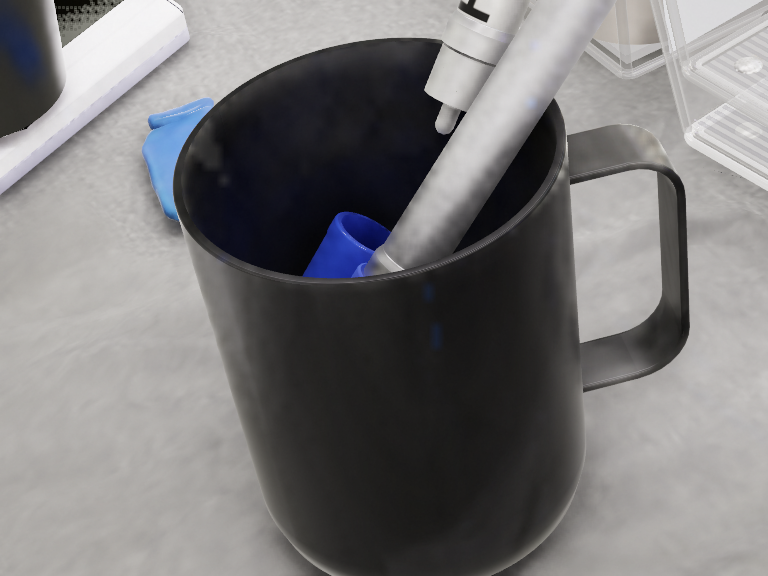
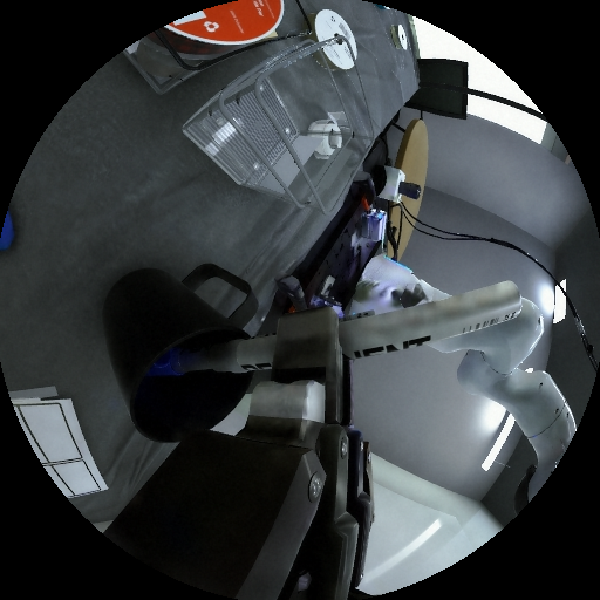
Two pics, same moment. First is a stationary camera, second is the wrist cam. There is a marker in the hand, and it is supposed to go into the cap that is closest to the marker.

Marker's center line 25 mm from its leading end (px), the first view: (485, 25)
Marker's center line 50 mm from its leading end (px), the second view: (295, 349)
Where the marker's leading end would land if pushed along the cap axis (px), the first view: (370, 249)
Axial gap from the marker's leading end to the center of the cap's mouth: 31 mm
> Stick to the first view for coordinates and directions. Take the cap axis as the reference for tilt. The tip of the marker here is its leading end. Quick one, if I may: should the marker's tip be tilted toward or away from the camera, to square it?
Away
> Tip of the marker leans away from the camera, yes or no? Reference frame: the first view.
No
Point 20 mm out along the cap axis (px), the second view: (184, 350)
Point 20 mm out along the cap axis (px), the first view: (414, 163)
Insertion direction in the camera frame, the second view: [-0.97, 0.18, 0.18]
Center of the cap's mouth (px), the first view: (370, 234)
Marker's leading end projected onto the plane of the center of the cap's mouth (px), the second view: (168, 360)
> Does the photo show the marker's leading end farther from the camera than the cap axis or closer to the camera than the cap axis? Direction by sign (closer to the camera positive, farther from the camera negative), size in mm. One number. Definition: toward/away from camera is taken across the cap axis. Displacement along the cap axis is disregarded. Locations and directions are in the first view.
7
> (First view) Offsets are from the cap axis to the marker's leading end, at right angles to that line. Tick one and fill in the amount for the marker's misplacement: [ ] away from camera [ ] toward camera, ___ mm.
Toward camera, 7 mm
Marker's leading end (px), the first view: (441, 133)
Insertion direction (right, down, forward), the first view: [-0.48, 0.78, 0.40]
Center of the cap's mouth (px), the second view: (160, 352)
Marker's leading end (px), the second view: (208, 358)
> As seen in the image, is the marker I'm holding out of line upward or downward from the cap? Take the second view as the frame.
downward
